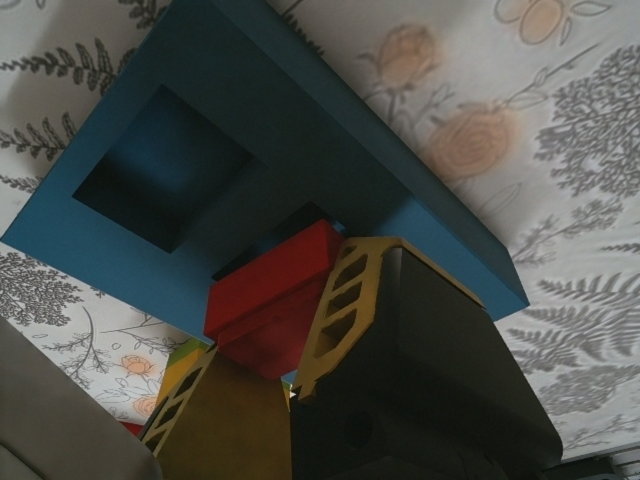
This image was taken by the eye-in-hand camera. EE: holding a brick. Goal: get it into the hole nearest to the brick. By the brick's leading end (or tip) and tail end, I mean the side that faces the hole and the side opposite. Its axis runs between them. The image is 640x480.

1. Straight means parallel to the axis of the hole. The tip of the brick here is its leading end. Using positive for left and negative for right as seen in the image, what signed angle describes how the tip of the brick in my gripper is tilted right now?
4°
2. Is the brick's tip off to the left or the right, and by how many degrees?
The left, 4°
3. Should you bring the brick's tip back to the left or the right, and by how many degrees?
The right, 4°
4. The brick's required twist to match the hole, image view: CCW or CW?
CCW
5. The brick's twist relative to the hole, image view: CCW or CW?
CW
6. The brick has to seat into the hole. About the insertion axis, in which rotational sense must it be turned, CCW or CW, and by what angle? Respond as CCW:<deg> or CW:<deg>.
CCW:8
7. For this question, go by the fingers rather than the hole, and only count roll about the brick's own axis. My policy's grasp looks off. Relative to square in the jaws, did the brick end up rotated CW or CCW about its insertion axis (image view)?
CW
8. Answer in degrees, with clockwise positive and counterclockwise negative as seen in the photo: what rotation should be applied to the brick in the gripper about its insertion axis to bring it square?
-8°
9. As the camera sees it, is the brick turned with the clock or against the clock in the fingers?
with
